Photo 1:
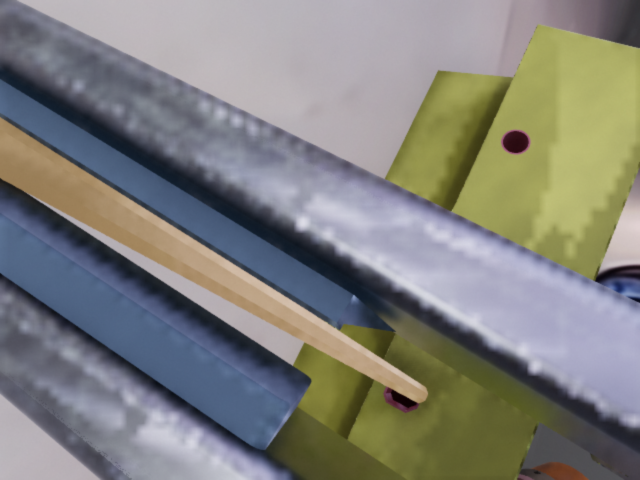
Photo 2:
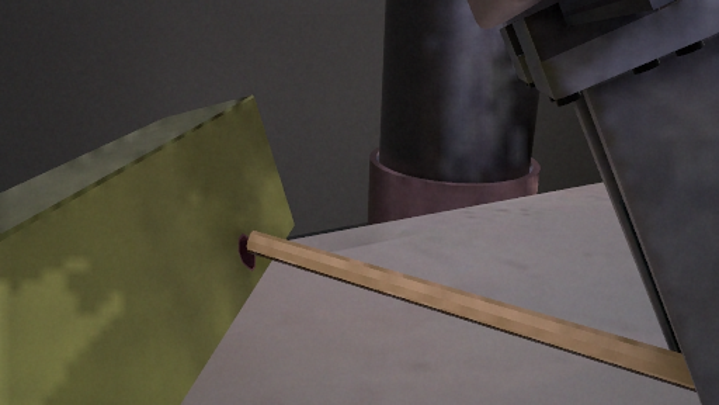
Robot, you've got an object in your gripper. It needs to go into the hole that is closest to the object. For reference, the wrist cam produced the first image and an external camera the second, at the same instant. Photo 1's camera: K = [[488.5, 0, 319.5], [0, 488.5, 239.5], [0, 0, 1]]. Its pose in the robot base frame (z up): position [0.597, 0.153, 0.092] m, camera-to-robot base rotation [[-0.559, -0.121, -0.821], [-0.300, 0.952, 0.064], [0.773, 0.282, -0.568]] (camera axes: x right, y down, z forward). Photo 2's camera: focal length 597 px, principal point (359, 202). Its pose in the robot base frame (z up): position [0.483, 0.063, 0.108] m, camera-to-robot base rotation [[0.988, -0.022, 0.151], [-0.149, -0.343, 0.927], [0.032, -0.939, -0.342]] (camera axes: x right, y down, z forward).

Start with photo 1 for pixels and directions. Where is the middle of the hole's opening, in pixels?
(403, 394)
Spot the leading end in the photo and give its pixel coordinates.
(417, 393)
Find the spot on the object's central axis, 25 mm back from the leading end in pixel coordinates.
(366, 362)
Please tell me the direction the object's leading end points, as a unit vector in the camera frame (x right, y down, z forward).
[0.58, 0.47, 0.67]
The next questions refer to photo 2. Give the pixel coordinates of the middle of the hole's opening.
(246, 253)
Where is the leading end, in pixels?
(249, 242)
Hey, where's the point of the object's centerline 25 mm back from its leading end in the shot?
(354, 273)
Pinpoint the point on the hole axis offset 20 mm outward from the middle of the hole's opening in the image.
(328, 237)
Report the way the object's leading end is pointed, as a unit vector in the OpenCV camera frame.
[-0.96, -0.28, 0.09]
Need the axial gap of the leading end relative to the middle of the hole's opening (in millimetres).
2
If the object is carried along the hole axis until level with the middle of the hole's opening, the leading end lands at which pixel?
(239, 244)
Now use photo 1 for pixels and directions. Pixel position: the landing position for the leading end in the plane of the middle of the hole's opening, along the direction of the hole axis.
(418, 393)
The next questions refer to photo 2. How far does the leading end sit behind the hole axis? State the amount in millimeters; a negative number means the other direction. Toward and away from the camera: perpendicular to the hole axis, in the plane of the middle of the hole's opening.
-3
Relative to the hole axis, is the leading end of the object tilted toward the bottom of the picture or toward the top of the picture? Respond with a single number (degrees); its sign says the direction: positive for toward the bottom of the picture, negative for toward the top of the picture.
-28
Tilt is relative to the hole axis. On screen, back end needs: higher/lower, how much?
Higher, 28°
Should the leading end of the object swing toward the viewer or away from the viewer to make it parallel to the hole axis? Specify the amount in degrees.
8° away
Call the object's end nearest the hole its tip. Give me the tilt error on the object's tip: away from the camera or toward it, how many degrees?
Toward the camera, 8°
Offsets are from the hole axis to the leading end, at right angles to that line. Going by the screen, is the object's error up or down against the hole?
The error is up on the screen.
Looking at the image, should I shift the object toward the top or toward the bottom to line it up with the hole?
Shift it toward the bottom of the image.
